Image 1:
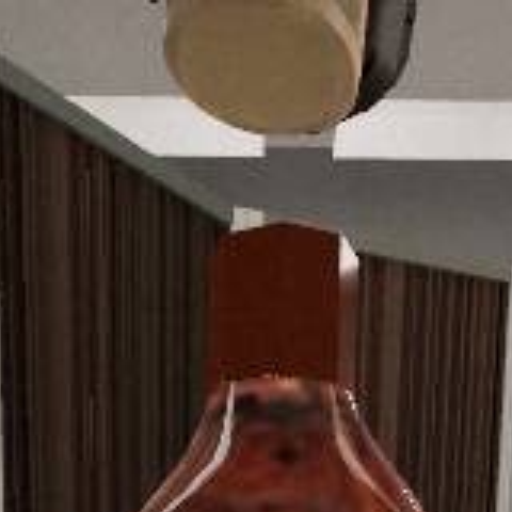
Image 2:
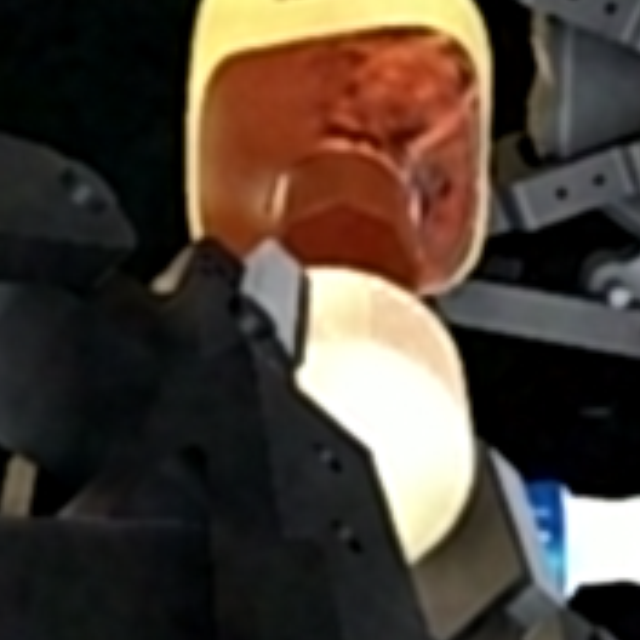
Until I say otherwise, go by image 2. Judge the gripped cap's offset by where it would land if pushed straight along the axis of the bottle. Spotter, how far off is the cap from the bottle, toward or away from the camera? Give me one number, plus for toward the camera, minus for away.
-4 mm

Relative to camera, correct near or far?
Near

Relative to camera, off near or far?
Far

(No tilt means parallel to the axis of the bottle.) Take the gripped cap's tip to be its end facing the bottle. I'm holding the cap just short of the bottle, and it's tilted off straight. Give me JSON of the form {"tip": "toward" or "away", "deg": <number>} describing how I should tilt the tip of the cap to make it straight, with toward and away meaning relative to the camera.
{"tip": "toward", "deg": 7}

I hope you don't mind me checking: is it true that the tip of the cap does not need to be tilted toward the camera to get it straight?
No
